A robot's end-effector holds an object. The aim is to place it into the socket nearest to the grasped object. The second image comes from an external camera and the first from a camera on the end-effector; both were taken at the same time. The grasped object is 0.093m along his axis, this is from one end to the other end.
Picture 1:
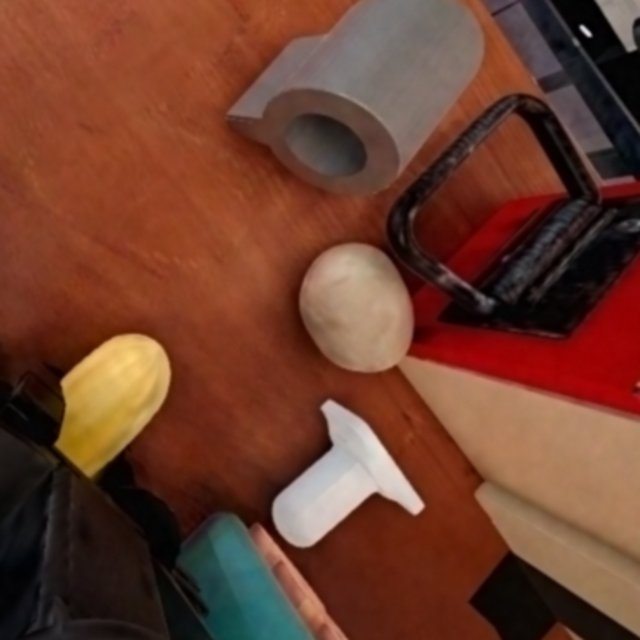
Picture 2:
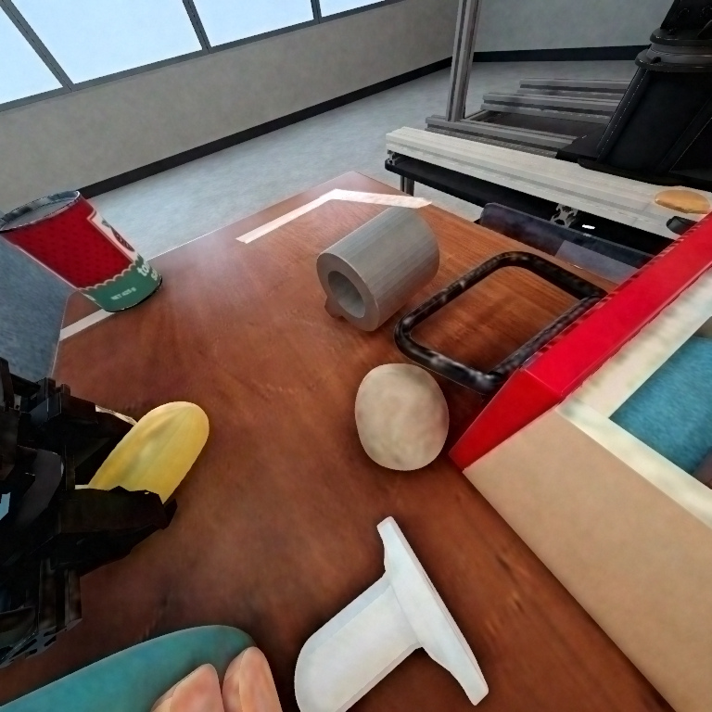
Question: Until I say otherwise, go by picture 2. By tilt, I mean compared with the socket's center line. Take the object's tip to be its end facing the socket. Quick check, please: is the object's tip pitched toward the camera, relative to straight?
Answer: Yes

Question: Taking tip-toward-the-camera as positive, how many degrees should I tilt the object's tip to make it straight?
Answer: -16 degrees

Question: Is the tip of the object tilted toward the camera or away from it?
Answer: toward

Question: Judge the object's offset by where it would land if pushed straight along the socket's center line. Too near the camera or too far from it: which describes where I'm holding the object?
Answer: Too near the camera.

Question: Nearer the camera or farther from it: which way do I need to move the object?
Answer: Farther from it.

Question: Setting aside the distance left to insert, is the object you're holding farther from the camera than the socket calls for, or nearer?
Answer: Nearer

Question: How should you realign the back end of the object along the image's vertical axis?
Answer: Tilt it up

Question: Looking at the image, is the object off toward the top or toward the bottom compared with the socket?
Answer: It's off toward the top of the image.

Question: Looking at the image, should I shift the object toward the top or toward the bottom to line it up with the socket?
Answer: Shift it toward the bottom of the image.
